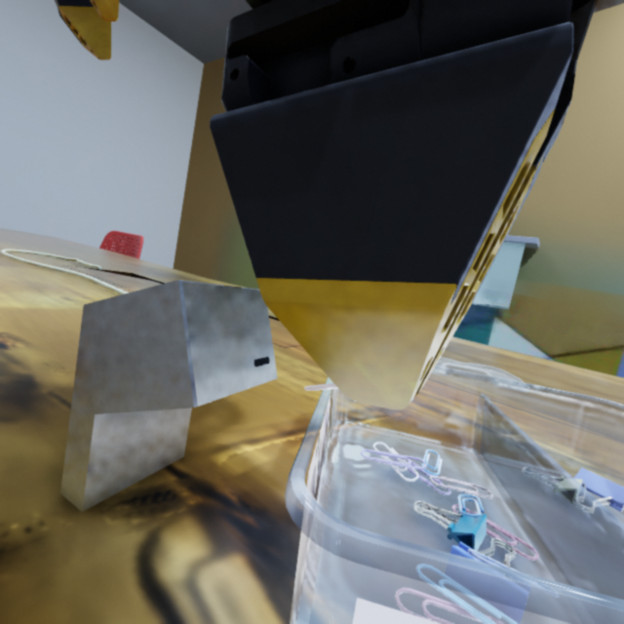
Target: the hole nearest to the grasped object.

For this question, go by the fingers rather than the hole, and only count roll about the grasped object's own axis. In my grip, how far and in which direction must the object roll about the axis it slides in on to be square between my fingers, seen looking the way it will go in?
14° counterclockwise
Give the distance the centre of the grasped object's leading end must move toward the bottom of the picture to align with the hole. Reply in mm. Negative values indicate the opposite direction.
-9.4
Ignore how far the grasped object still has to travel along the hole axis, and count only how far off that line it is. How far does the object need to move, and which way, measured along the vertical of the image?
9.4 mm toward the top
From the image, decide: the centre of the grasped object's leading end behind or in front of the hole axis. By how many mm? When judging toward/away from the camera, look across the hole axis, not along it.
4.9 mm in front
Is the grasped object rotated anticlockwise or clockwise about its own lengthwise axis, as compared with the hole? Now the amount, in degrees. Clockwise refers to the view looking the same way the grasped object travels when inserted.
13° clockwise
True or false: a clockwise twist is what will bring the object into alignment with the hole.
False
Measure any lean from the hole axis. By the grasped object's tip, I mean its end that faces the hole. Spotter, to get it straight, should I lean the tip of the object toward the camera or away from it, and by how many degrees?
Toward the camera, 5°
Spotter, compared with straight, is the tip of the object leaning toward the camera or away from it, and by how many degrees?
Away from the camera, 5°
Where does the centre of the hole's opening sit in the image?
(262, 361)
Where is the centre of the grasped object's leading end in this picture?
(306, 388)
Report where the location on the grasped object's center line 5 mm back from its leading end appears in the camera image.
(321, 387)
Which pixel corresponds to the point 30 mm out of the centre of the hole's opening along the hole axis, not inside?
(350, 350)
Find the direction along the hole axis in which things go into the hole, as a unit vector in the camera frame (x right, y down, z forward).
[-0.90, 0.16, 0.40]
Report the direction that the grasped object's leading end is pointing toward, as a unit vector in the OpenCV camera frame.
[-0.86, 0.19, 0.47]
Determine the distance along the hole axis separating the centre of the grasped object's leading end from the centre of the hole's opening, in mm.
17.0
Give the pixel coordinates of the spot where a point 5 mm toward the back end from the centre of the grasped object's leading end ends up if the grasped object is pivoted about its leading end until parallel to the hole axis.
(322, 387)
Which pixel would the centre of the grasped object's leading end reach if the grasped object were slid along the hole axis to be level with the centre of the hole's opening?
(255, 393)
